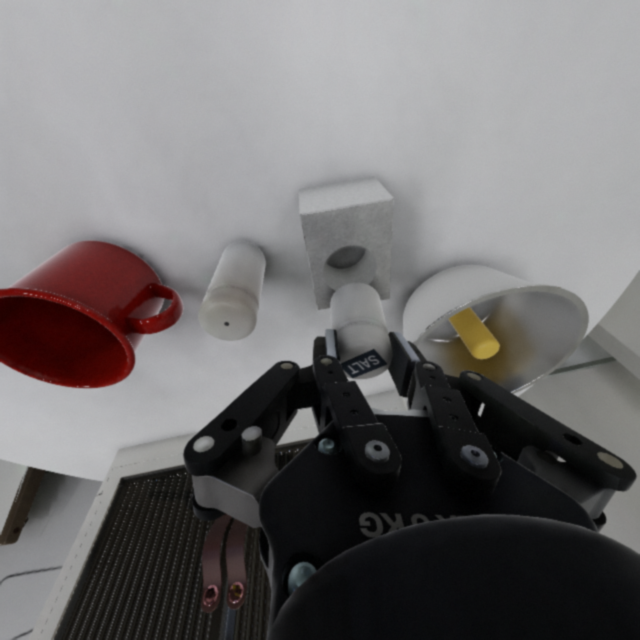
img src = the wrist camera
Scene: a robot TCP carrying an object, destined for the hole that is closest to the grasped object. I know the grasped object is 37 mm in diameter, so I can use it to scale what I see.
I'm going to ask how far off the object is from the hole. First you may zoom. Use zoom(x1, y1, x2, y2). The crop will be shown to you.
zoom(260, 160, 470, 370)
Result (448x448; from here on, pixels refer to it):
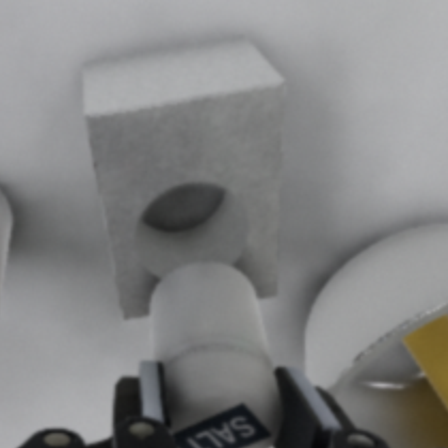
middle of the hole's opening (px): (191,236)
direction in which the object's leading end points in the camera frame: [0.02, -0.67, 0.74]
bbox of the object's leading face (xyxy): [151, 259, 253, 339]
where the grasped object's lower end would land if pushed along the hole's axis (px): (199,291)
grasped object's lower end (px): (202,301)
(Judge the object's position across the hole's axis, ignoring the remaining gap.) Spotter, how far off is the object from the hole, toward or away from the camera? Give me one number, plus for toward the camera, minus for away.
-23.3 mm
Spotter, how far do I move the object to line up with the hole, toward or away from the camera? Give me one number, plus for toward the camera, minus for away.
+23.3 mm
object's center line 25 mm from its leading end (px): (208,349)
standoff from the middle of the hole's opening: 0.62 cm
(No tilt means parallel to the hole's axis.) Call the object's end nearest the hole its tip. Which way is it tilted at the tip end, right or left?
right
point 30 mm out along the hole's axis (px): (207,288)
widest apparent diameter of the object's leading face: 103 px
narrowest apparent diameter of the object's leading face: 80 px
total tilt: 5.5 degrees
